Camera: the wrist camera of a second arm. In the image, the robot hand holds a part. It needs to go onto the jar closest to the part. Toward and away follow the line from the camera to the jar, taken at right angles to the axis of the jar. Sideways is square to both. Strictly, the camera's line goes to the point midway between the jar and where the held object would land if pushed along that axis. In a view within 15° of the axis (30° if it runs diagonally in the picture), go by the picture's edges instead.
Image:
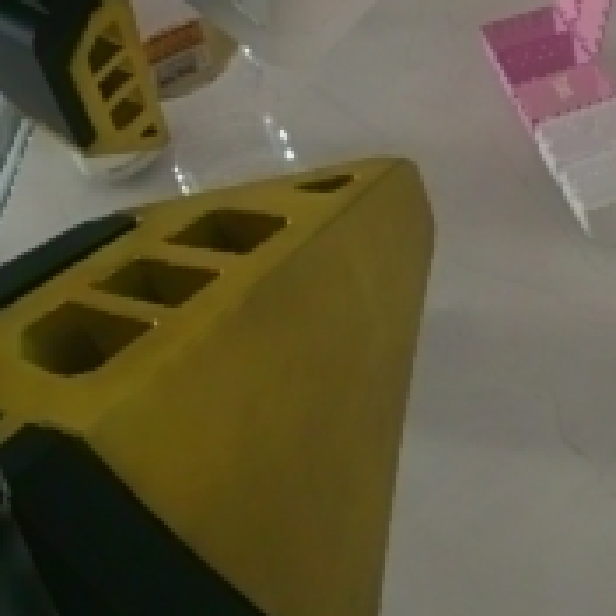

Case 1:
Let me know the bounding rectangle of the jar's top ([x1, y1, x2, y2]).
[173, 107, 278, 180]

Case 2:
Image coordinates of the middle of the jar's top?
(225, 141)

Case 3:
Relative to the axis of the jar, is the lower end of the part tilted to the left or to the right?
right

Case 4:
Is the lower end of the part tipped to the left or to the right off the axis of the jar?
right

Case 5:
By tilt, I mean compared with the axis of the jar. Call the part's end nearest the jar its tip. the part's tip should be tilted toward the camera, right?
yes

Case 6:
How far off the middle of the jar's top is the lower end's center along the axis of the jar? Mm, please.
15.8 mm

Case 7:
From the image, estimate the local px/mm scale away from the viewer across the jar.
1.9

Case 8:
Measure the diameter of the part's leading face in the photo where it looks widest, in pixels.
132 px

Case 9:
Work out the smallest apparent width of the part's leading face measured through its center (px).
80 px

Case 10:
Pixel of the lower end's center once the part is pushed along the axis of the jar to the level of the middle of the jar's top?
(220, 142)

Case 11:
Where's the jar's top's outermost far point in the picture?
(213, 113)

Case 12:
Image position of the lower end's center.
(201, 97)

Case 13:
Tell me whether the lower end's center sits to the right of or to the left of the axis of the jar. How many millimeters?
left, 1.4 mm
